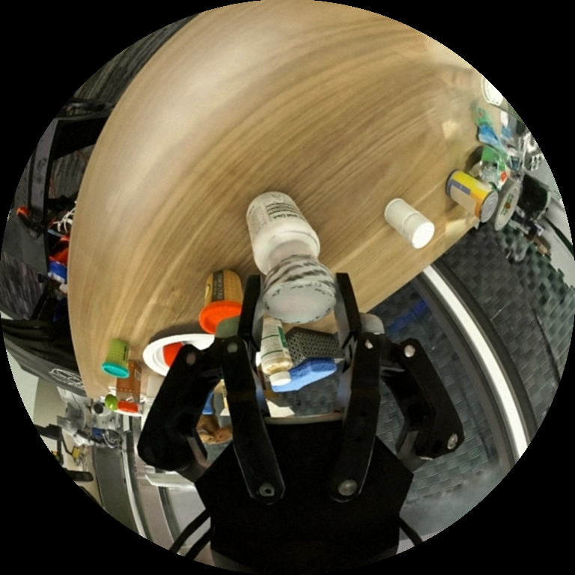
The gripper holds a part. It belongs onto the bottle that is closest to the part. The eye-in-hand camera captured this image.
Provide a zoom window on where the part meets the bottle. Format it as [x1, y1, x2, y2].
[240, 210, 360, 330]
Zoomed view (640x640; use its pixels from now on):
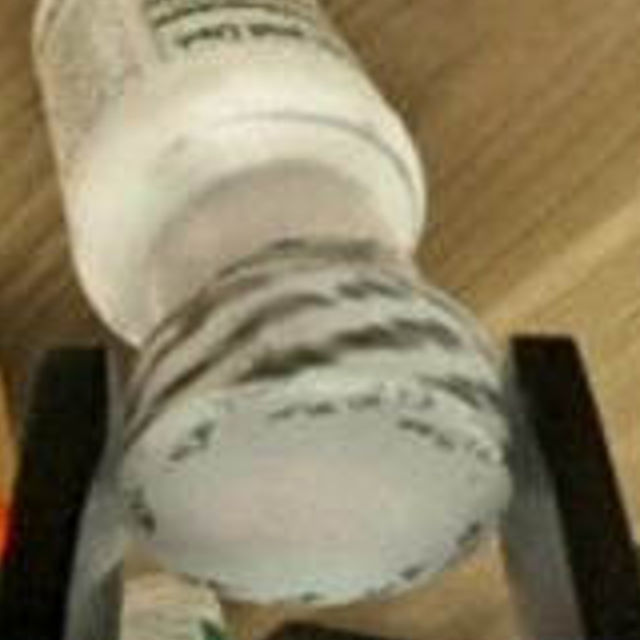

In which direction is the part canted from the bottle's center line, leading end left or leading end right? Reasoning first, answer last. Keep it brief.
Leading end at (314, 384)
10 mm back along its center line: (317, 457)
If it were straight, that would be at (342, 453)
The difference has a component of 24.3 px left
At about 9.8 px/mm, that's 24.3 / 9.8 = 2.5 mm
Its rear end leans asin(2.5 / 10) = 14° that way, so its leading end points right
=> Right
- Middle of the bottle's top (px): (300, 342)
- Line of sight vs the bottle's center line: 47°
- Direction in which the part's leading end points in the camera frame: [0.01, -0.76, 0.65]
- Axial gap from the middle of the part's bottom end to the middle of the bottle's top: 7.0 mm
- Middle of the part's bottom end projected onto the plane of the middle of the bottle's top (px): (296, 340)
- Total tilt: 15°
